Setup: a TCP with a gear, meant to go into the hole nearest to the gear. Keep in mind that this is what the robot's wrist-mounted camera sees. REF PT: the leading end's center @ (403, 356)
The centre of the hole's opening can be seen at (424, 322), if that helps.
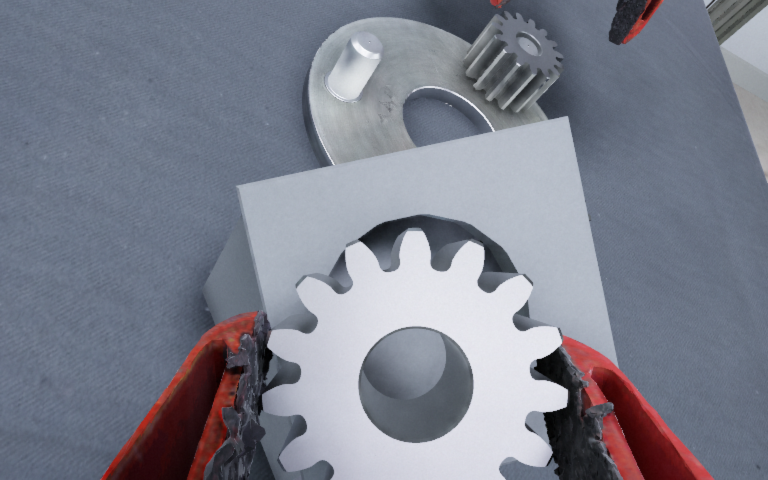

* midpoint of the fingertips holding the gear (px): (406, 357)
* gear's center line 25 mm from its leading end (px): (416, 384)
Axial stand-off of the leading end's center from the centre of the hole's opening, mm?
Can't tell exactly from nearly end-on: about 13 to 26 mm. A look from the side would help.
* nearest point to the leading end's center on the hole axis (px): (438, 340)
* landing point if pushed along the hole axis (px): (395, 335)
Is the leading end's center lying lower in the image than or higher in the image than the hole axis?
lower
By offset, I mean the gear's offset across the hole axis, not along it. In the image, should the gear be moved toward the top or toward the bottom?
Top
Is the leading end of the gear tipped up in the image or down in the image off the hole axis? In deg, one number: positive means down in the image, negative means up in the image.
+4
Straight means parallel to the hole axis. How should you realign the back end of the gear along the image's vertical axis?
Tilt it down
